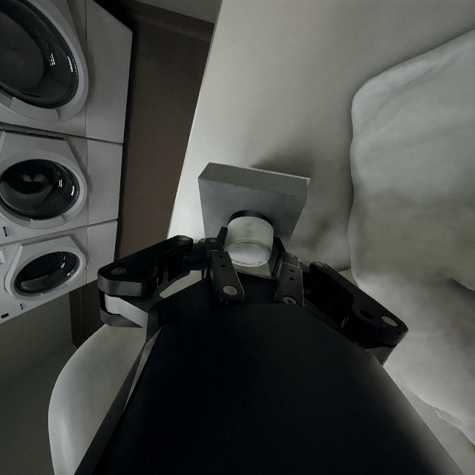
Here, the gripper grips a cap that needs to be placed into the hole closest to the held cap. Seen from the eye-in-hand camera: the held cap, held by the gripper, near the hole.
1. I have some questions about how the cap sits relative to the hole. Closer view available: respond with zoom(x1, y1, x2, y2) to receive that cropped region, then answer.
zoom(210, 180, 310, 280)
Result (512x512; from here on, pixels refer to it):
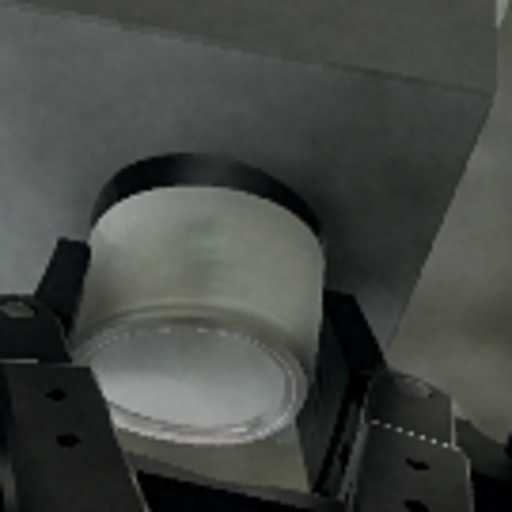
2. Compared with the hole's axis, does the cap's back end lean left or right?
Right
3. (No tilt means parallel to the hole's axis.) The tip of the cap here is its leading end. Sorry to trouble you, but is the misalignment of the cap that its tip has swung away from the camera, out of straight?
No
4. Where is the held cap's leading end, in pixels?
(204, 266)
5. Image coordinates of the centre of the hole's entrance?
(205, 247)
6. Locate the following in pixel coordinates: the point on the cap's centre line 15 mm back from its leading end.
(196, 331)
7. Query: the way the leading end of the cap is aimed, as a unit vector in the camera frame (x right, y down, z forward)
[0.13, -0.79, 0.59]
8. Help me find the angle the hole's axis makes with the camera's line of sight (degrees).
46°
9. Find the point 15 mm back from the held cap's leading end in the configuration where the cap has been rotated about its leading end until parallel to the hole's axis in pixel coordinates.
(188, 326)
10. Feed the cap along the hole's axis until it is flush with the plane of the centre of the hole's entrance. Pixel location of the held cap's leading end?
(208, 250)
